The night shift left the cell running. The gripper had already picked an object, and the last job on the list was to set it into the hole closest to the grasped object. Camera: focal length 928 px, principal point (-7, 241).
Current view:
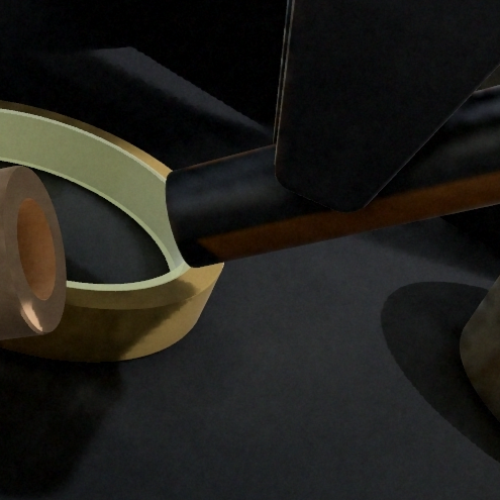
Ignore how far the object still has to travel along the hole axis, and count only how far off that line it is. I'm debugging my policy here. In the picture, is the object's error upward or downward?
Upward
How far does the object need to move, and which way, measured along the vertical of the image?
0.6 mm toward the bottom
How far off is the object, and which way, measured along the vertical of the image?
0.6 mm toward the top
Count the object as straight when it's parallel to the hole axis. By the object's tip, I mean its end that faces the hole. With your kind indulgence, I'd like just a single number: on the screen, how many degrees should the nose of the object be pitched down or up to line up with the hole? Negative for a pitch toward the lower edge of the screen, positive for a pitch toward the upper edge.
+4°
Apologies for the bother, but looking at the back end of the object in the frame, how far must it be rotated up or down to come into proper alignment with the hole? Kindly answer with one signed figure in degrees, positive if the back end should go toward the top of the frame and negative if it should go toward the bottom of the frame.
-4°
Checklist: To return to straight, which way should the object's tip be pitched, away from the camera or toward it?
The tip should be pitched 3° toward the camera.
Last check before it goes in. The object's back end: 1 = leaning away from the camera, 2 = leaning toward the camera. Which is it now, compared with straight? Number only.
2
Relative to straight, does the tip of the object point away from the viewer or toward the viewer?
away
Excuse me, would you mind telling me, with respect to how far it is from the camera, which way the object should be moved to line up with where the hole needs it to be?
Nearer the camera
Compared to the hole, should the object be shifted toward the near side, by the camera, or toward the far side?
Toward the near side, 3.8 mm.
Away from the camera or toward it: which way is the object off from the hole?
away
